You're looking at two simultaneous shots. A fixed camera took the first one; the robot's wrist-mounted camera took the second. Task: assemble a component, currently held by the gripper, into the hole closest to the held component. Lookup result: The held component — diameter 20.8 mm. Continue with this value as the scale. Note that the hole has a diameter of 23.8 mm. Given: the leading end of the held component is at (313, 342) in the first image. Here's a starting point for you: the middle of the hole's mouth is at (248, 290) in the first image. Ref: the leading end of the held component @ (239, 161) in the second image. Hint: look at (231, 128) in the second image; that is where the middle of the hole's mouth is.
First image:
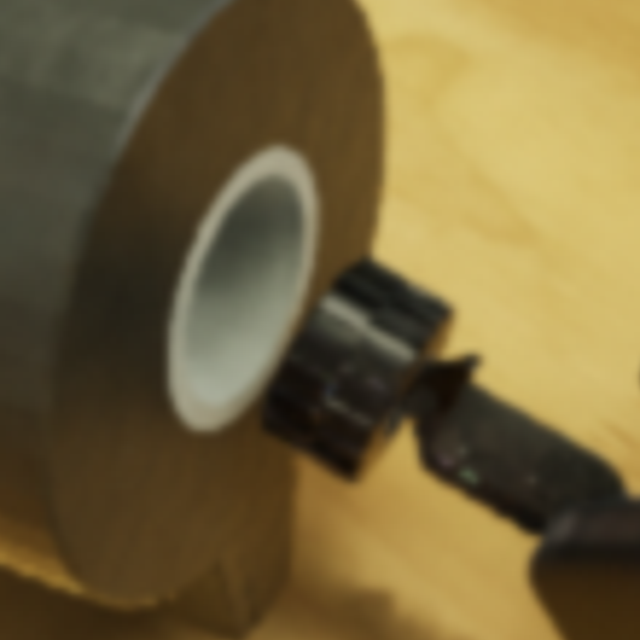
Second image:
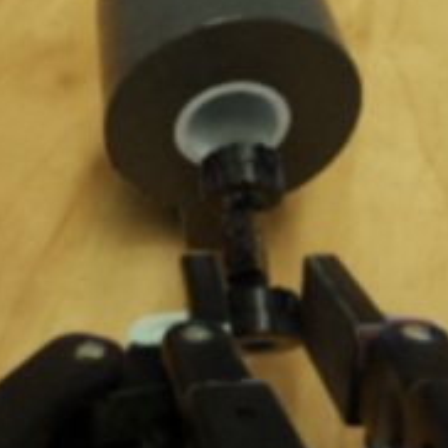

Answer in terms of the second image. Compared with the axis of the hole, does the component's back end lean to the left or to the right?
left
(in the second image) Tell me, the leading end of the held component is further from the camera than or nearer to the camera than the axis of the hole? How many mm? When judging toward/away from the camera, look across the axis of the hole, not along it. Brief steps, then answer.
The second image: leading end at (239, 161), hole at (231, 128)
The first image: leading end at (313, 342), hole at (248, 290)
Let g be the gap along the axis, d the offset away from the second image's camera, and s the offset to the right in the second image
s ≈ -0.1 mm
In the second image it looks 8.9 mm out along the axis: 0.69 g + 0.73 d = 8.9
In the first image it looks 7.8 mm out along the axis: 0.91 g + 0.36 d + 0.19 s = 7.8
Solving: g = 6.0 mm, d = 6.5 mm
Answer: 6.5 mm further
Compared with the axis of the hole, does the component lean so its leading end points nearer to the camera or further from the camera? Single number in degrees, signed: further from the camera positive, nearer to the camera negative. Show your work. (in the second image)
If it were straight, the component would be seen about 46° from end-on
It's seen about 60° from end-on
Its back end leans 60 - 46 = 14° further from the camera, so its leading end points nearer to the camera
Answer: -14
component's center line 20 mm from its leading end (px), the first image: (482, 440)
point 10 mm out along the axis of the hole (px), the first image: (338, 318)
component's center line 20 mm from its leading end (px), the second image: (246, 232)
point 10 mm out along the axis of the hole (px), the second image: (238, 155)
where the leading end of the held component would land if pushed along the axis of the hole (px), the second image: (235, 145)
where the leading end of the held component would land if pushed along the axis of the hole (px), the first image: (261, 325)
